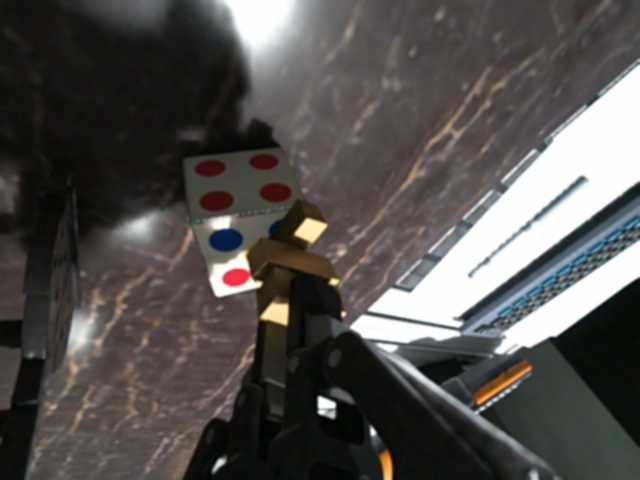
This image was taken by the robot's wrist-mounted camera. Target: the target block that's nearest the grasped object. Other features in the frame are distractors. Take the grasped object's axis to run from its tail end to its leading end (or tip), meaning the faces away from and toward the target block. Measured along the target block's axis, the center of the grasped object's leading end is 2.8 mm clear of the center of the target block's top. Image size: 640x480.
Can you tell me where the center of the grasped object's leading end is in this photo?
[299, 289]
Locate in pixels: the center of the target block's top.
[298, 280]
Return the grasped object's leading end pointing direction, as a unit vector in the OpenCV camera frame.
[-0.18, -0.71, 0.68]
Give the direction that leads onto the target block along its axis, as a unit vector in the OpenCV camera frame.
[-0.31, -0.68, 0.66]
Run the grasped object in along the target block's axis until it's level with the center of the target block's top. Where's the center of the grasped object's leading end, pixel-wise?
[297, 284]
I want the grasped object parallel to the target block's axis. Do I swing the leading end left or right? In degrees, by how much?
left, 7.3°
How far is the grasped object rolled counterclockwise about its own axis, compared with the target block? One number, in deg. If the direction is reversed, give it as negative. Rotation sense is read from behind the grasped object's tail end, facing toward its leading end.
3.3
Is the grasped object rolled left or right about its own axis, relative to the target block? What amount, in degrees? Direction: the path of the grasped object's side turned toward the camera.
left, 3.3°
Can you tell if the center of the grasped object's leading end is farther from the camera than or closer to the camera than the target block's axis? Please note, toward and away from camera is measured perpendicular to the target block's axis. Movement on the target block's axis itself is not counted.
farther
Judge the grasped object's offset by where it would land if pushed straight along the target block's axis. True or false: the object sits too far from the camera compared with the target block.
True
